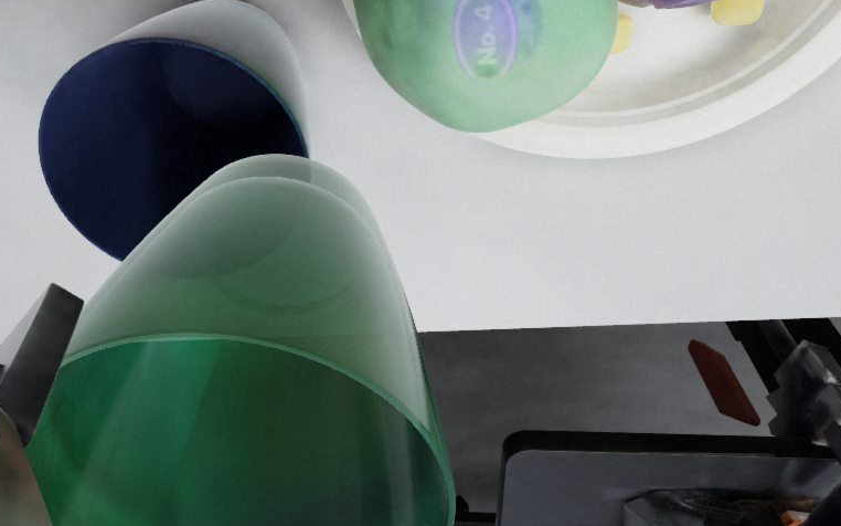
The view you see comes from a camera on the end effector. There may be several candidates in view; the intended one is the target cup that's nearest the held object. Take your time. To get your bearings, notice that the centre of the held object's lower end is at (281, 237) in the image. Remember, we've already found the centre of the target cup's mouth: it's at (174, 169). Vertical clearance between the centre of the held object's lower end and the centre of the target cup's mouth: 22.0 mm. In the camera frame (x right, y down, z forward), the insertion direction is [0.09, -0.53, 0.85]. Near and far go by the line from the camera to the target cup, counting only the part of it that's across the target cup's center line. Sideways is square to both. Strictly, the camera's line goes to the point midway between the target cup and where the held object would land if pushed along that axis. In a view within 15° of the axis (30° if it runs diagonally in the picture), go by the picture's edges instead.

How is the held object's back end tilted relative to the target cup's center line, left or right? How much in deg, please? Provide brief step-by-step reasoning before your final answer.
Leading end at (281, 237)
50 mm back along its center line: (255, 376)
If it were straight, that would be at (249, 375)
The difference has a component of 5.9 px right
At about 4.84 px/mm, that's 5.9 / 4.84 = 1.2 mm
Its back end leans asin(1.2 / 50) = 1° that way, so its leading end points left
Answer: 1 degree right
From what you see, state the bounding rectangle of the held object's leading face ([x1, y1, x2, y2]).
[185, 151, 379, 312]
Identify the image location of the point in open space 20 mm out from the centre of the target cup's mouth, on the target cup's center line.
(155, 206)
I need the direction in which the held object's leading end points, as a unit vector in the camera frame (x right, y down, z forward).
[0.07, -0.53, 0.85]
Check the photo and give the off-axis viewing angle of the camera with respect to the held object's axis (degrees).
35
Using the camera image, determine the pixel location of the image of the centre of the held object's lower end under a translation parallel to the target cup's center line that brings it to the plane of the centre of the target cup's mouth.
(291, 194)
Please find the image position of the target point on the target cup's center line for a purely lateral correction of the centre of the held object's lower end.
(153, 210)
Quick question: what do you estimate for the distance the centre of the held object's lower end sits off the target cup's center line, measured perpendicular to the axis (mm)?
34.2
